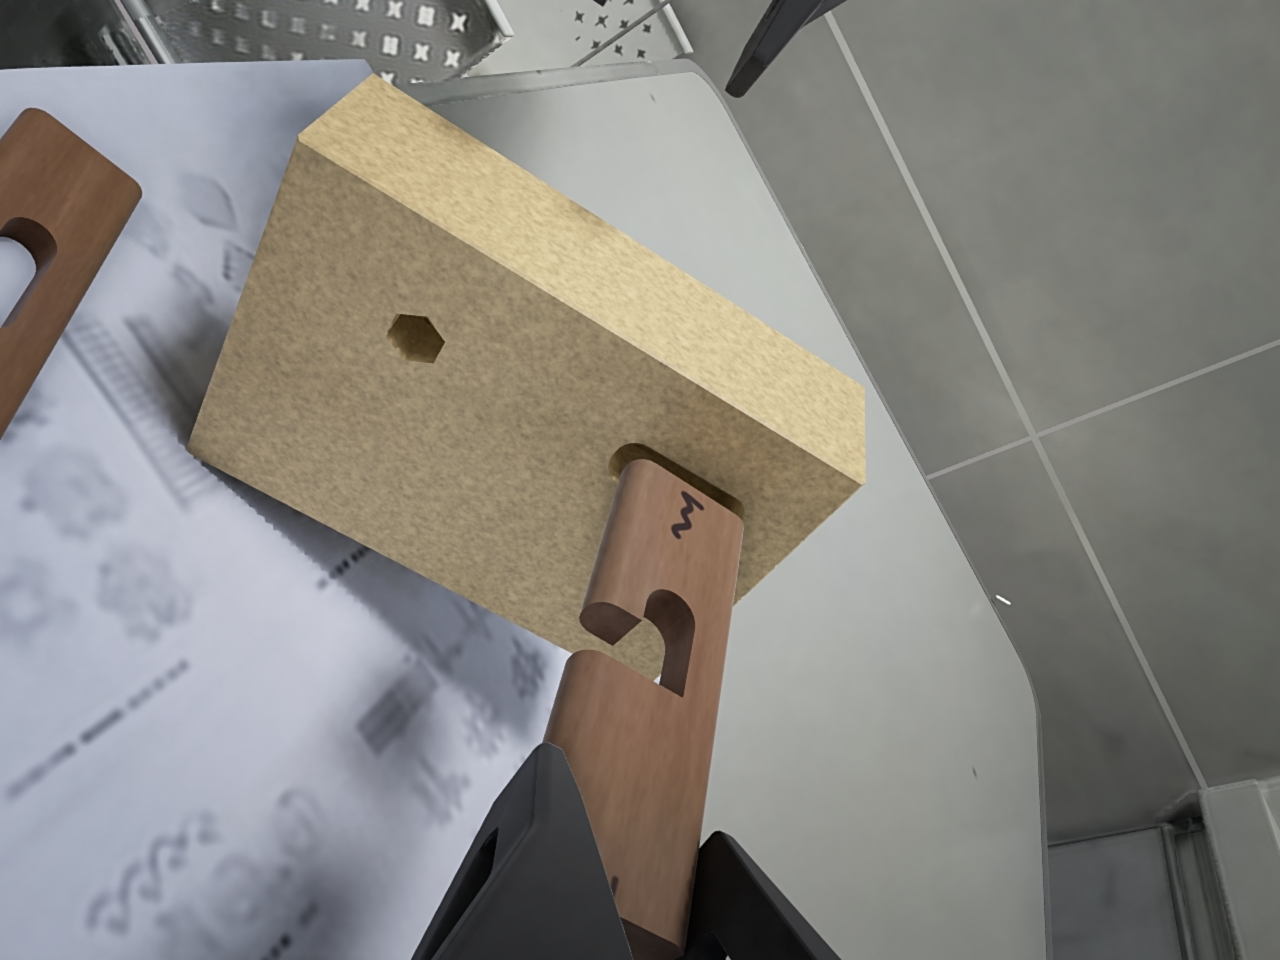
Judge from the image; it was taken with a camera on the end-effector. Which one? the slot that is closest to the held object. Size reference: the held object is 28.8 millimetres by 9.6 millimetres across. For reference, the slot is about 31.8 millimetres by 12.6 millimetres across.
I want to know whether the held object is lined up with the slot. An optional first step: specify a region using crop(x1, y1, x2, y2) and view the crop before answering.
crop(380, 220, 1120, 960)
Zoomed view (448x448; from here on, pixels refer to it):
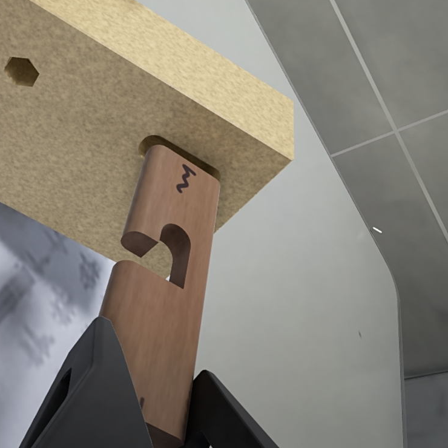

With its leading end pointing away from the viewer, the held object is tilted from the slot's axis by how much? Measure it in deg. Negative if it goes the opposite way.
-1

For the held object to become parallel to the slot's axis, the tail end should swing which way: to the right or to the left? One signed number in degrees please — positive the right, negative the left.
0

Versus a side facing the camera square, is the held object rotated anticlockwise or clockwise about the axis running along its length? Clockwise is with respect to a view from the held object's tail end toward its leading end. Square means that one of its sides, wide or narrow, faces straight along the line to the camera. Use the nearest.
clockwise

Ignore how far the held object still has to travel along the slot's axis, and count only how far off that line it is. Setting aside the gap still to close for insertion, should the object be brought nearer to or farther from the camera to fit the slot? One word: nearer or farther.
farther

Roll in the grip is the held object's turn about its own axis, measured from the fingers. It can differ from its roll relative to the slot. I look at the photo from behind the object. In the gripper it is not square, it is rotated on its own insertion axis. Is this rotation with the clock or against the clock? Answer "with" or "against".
with

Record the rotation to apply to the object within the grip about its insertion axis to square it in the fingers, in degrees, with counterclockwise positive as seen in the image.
+2°

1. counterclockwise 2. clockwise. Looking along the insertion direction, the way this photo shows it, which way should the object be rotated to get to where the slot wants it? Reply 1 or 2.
1

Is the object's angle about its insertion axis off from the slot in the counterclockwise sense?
No.

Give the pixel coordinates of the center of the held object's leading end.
(183, 170)

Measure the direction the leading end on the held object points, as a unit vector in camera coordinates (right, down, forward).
[0.17, -0.64, 0.75]

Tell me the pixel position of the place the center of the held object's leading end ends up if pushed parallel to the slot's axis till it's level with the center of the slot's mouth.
(185, 158)
